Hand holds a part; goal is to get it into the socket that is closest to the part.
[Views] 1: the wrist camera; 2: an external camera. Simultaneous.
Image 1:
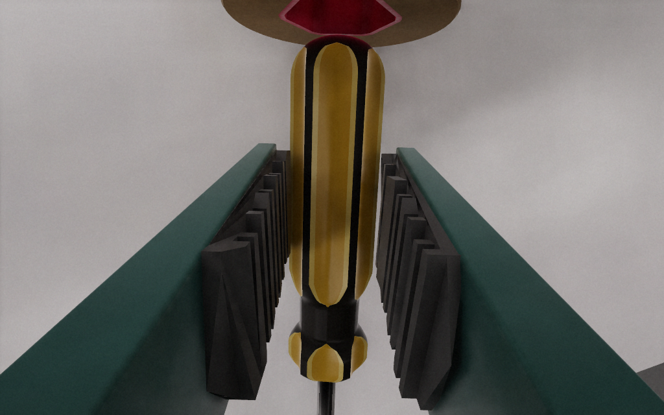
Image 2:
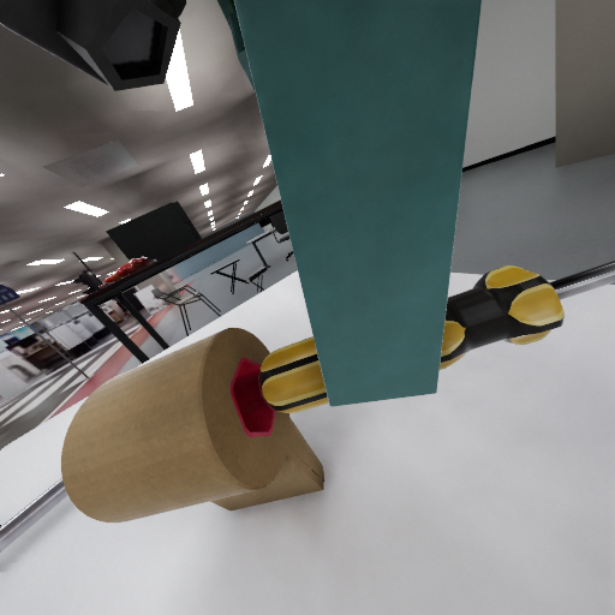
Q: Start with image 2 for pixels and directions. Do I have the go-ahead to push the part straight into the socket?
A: Not yet. Move the part 1.6 mm down in the image and 1.3 mm away from the camera. Then slide it straight in.
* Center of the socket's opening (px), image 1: (339, 18)
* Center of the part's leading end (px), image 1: (339, 37)
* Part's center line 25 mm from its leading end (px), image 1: (334, 154)
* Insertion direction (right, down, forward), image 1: [0.04, -0.98, -0.20]
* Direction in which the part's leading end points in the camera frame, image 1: [0.03, -0.98, -0.22]
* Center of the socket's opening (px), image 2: (256, 395)
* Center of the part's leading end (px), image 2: (265, 387)
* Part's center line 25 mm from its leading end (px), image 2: (335, 363)
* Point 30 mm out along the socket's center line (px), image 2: (339, 367)
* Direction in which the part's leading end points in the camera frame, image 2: [-0.91, 0.36, 0.20]
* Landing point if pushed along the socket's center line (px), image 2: (253, 391)
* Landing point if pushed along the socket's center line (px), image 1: (340, 14)
